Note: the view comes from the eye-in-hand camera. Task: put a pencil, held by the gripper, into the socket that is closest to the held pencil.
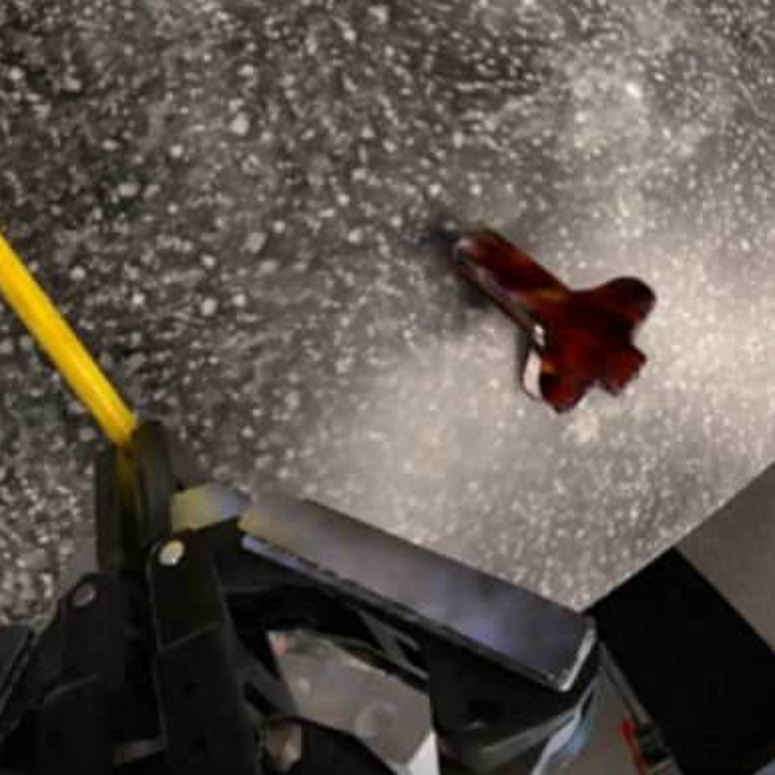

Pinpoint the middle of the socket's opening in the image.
x=291, y=693
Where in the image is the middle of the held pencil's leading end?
x=278, y=648
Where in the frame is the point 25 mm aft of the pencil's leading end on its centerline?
x=237, y=589
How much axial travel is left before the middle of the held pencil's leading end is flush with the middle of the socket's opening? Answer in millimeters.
14 mm
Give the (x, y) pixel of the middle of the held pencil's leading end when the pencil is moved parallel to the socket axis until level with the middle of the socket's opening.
x=301, y=680
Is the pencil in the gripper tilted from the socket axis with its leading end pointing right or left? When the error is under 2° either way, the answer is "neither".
neither
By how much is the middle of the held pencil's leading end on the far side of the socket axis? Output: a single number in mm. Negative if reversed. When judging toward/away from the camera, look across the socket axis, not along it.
3
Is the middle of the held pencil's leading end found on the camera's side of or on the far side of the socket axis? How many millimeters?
3 mm to the far side
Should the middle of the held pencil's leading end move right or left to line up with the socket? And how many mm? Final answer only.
4 mm left
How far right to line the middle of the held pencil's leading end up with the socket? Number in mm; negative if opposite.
-4
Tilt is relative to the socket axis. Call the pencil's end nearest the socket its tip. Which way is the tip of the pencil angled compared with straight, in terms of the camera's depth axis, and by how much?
Away from the camera, 9°
